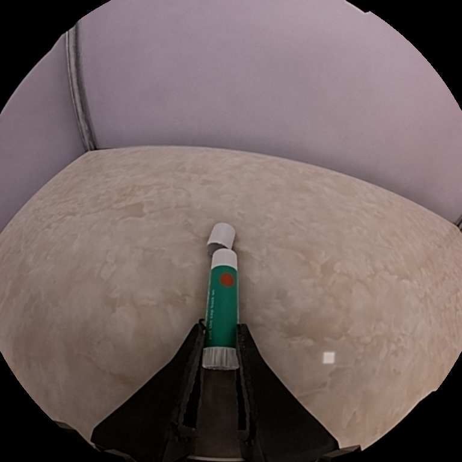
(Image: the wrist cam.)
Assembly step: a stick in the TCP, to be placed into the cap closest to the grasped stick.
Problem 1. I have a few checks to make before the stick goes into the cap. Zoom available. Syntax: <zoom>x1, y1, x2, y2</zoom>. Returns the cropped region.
<zoom>170, 230, 280, 340</zoom>
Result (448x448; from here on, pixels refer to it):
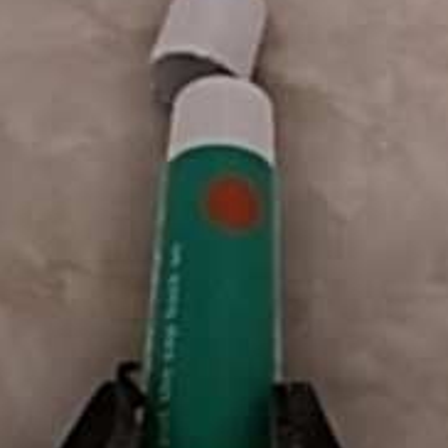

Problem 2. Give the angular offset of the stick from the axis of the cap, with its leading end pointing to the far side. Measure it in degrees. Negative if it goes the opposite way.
9

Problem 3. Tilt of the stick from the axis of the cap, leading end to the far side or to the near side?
Far side

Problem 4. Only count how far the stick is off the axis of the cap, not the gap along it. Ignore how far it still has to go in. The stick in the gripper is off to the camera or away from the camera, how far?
To the camera, 3 mm.

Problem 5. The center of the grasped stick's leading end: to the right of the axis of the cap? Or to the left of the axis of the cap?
Right

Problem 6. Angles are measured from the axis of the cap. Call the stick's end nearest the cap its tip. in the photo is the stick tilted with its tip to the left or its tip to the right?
left

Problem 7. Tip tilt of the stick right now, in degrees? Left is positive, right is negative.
+10°

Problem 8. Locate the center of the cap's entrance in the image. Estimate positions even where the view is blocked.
[194, 84]

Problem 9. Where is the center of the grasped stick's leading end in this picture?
[223, 108]

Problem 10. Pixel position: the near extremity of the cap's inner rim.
[202, 56]

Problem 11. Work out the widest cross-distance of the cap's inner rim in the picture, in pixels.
96 px

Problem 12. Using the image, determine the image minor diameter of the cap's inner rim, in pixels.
54 px

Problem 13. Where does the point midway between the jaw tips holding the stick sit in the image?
[211, 414]

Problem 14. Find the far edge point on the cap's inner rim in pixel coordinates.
[187, 109]

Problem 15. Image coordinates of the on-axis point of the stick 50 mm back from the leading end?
[212, 365]

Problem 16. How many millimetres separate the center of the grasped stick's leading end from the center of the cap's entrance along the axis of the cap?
5 mm

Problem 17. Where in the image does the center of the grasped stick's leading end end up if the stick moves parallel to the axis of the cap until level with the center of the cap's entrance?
[229, 86]
